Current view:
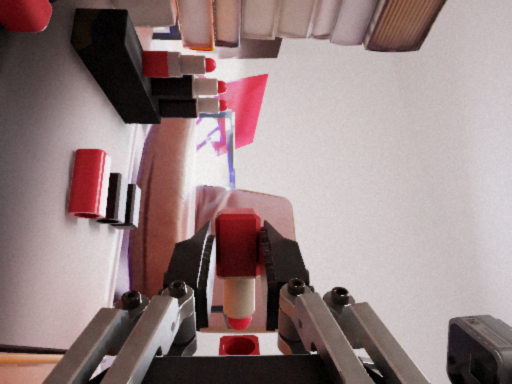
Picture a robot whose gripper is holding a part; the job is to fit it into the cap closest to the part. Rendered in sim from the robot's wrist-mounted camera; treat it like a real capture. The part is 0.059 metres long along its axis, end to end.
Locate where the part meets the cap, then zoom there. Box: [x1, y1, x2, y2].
[150, 194, 340, 384]
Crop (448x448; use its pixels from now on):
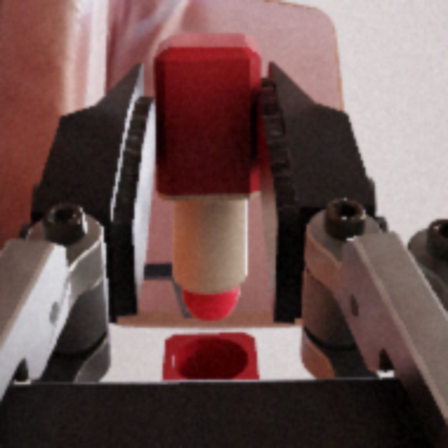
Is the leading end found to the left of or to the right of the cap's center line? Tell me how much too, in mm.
0 mm
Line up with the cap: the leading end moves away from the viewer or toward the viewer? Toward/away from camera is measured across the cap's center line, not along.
away
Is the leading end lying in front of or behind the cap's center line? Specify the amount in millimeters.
in front, 4 mm
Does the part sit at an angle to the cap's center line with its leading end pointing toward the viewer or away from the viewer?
toward
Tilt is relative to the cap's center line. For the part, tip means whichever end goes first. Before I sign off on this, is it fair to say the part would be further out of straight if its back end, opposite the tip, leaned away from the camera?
Yes
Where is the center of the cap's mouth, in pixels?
[210, 359]
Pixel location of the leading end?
[210, 316]
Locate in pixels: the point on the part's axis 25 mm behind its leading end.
[209, 202]
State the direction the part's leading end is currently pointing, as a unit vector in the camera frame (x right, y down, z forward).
[0.00, 0.99, 0.13]
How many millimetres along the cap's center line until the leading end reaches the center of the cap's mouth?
13 mm
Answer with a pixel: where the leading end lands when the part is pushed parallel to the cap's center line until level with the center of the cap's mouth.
[210, 371]
